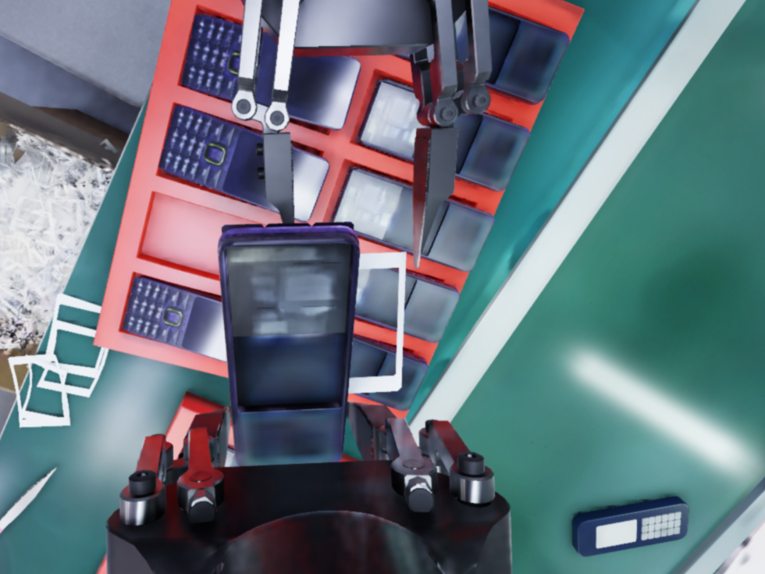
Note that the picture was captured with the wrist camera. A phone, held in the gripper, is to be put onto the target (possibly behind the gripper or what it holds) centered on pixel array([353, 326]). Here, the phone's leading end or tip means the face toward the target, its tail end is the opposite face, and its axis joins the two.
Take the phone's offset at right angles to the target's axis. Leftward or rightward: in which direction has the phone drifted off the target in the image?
Leftward

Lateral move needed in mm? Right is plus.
32 mm

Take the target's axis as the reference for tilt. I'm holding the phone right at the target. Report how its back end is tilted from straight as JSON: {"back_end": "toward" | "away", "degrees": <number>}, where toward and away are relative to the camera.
{"back_end": "away", "degrees": 13}

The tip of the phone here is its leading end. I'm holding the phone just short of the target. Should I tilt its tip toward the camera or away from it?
Away from the camera.
